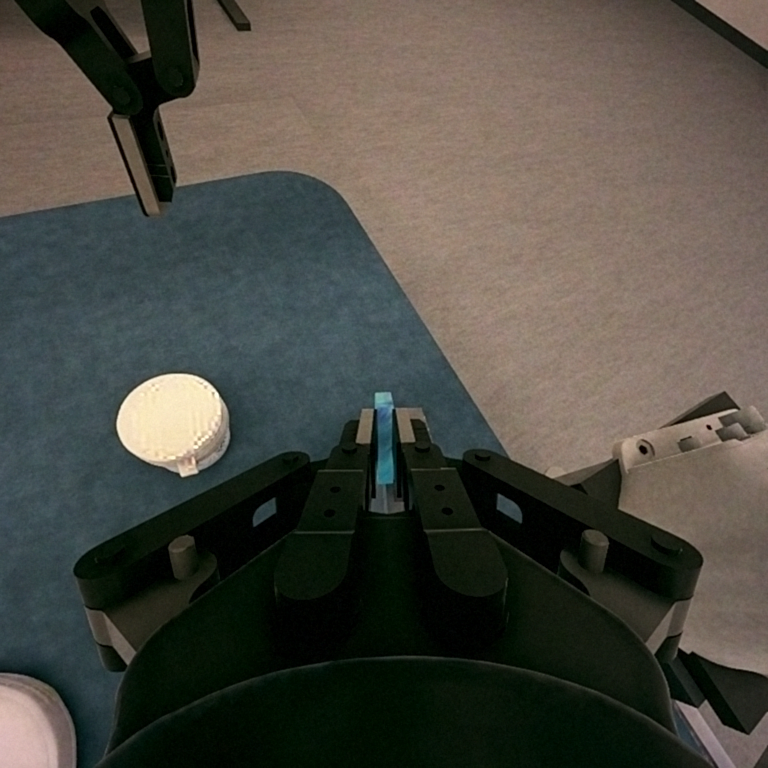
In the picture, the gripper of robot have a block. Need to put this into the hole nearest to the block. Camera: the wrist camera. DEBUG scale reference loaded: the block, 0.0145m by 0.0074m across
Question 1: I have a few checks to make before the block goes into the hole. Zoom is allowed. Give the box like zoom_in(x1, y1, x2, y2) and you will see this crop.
zoom_in(290, 380, 440, 530)
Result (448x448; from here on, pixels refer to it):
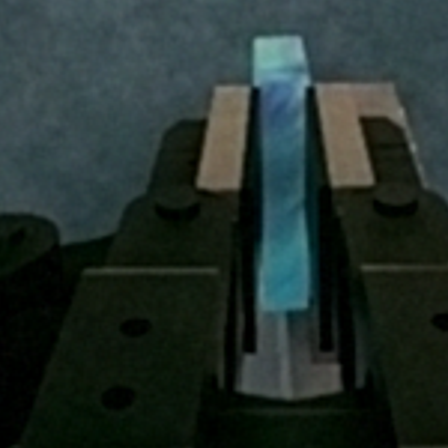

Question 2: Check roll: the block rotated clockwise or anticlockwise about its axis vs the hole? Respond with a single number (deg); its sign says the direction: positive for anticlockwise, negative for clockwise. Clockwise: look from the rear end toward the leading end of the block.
1
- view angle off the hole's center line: 49°

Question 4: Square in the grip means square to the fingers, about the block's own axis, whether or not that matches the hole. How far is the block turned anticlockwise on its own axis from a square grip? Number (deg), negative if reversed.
4
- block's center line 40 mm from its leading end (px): (280, 68)
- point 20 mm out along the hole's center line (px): (337, 226)
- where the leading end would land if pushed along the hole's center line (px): (281, 302)
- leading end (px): (281, 282)
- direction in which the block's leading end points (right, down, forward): [0.00, 0.91, 0.41]

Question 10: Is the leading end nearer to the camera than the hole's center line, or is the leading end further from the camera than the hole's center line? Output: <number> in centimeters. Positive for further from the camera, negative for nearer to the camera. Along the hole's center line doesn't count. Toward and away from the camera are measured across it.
0.63

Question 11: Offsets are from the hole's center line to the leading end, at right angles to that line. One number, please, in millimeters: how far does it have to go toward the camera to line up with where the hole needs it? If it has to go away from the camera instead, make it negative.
+6.3 mm
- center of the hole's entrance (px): (335, 328)
